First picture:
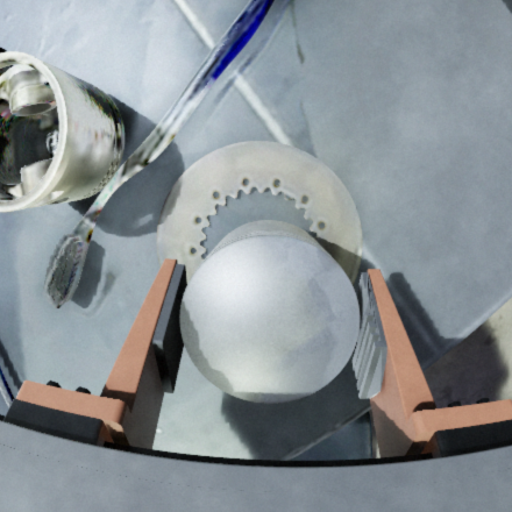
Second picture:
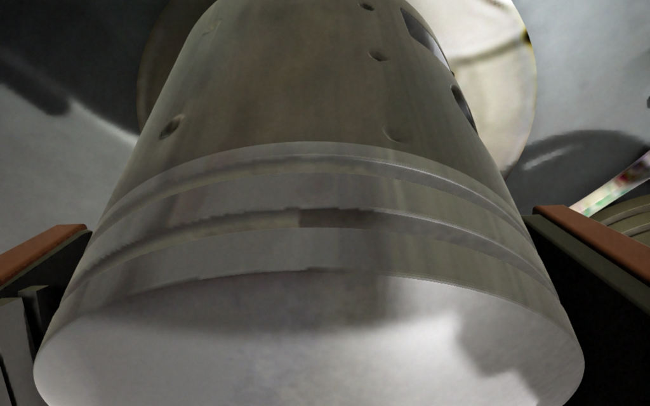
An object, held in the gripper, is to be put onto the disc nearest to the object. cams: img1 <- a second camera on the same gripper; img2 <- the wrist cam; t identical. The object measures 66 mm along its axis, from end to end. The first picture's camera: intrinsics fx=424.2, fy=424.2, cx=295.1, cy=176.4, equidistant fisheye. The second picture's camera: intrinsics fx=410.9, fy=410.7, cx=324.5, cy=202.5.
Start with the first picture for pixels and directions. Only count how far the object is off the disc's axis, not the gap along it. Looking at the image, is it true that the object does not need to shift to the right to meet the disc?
Yes

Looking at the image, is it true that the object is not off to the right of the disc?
No

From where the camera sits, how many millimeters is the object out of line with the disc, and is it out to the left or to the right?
4.4 mm, to the right

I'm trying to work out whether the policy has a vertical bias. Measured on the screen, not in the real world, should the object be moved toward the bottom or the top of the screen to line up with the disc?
Top

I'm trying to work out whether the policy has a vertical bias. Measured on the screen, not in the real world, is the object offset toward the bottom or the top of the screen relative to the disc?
Bottom

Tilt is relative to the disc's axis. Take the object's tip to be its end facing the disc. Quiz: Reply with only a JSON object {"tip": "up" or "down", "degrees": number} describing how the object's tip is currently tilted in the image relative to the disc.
{"tip": "down", "degrees": 3}
